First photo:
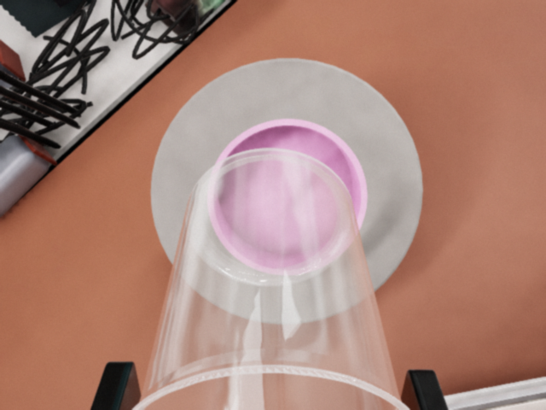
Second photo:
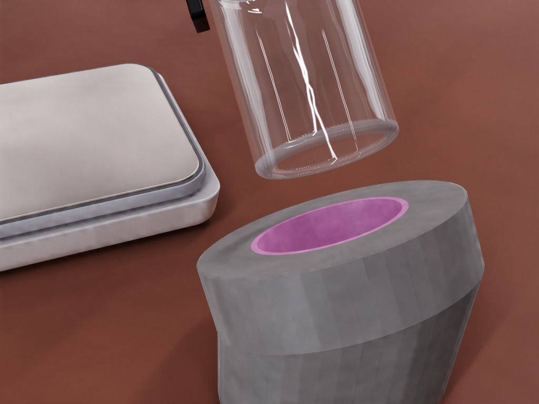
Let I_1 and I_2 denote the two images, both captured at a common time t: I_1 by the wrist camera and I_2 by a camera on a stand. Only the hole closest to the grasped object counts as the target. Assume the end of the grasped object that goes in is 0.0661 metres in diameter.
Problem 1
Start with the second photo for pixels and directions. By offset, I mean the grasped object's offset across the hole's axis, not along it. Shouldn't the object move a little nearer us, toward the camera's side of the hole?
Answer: Yes
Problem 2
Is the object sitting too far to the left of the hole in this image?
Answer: No
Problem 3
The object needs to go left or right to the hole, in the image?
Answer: Left
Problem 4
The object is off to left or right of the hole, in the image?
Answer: Right
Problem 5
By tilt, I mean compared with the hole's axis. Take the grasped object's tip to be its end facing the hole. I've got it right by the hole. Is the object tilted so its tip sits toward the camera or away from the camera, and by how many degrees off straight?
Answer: Tip toward the camera, 21°
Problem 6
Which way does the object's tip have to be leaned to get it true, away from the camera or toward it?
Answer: Away
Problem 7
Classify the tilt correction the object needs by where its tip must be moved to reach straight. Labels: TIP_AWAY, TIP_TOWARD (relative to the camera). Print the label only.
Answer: TIP_AWAY
